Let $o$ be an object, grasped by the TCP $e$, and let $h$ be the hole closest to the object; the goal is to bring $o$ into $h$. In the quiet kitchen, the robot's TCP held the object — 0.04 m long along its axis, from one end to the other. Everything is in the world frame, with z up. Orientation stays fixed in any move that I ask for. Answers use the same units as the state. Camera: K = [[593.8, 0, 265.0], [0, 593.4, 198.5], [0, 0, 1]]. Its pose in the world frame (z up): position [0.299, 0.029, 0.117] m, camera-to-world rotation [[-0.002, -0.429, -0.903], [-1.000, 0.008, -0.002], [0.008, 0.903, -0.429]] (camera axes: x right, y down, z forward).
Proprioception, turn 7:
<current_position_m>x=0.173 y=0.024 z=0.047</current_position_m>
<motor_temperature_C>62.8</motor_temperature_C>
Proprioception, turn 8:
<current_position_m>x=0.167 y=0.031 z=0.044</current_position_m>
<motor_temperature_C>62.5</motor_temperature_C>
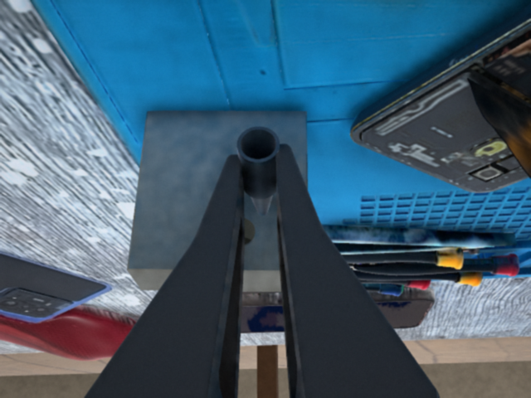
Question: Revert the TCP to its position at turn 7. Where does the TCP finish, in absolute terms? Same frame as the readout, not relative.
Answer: x=0.173 y=0.024 z=0.047
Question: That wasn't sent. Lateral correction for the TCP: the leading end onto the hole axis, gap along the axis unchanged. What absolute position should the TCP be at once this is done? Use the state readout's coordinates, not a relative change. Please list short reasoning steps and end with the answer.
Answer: Now at x=0.167 y=0.031 z=0.044
Move by x=0.000 y=0.007 z=0.004
x: 0.167 + 0.000 = 0.167
y: 0.031 + 0.007 = 0.038
z: 0.044 + 0.004 = 0.048
Answer: x=0.167 y=0.038 z=0.048
